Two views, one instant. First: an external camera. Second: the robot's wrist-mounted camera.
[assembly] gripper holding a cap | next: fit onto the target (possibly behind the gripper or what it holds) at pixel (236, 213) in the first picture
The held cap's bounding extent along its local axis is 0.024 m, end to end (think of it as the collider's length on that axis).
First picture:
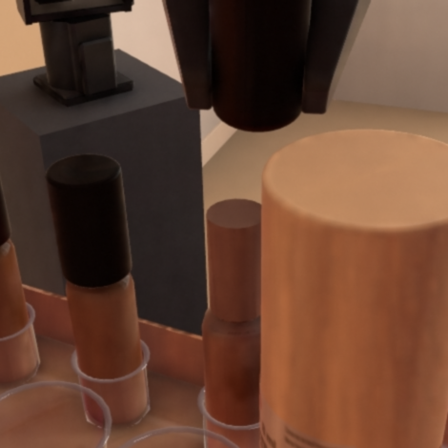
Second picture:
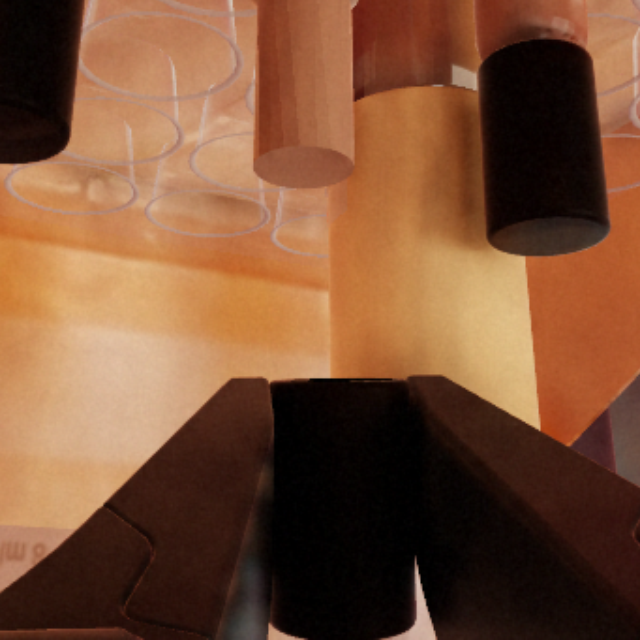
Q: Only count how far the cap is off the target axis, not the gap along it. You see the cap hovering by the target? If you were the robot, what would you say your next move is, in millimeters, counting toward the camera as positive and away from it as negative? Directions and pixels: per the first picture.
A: -4 mm
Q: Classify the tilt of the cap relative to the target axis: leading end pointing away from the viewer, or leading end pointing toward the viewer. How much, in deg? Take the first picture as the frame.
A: 15° away
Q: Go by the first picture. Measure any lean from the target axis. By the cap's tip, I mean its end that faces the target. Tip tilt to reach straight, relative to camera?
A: 15° toward the camera.
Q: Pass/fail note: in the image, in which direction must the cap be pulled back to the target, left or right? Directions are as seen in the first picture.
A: Left
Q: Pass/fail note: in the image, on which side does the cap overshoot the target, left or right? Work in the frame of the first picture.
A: Right
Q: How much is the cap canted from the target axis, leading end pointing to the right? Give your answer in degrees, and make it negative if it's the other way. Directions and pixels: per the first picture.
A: -1
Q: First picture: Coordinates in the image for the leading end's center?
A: [257, 105]
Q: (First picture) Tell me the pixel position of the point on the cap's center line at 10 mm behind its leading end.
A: [259, 50]
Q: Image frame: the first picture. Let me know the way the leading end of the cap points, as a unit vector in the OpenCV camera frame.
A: [0.03, 0.64, 0.77]
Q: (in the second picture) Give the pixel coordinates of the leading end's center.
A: [338, 379]
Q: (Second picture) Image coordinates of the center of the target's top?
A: [303, 168]
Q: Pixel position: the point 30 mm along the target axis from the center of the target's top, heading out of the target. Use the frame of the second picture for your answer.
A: [302, 451]
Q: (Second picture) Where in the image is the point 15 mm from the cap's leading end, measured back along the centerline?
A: [341, 531]
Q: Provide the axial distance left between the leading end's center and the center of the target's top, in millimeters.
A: 22
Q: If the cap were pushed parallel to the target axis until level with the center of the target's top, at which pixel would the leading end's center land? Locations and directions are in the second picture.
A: [336, 184]
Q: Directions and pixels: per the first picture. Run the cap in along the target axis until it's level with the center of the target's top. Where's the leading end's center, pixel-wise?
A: [257, 224]
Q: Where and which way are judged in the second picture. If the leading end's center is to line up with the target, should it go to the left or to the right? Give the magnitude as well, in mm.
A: 4 mm left
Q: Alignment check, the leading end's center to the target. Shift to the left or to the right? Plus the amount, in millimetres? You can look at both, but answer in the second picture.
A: 4 mm left
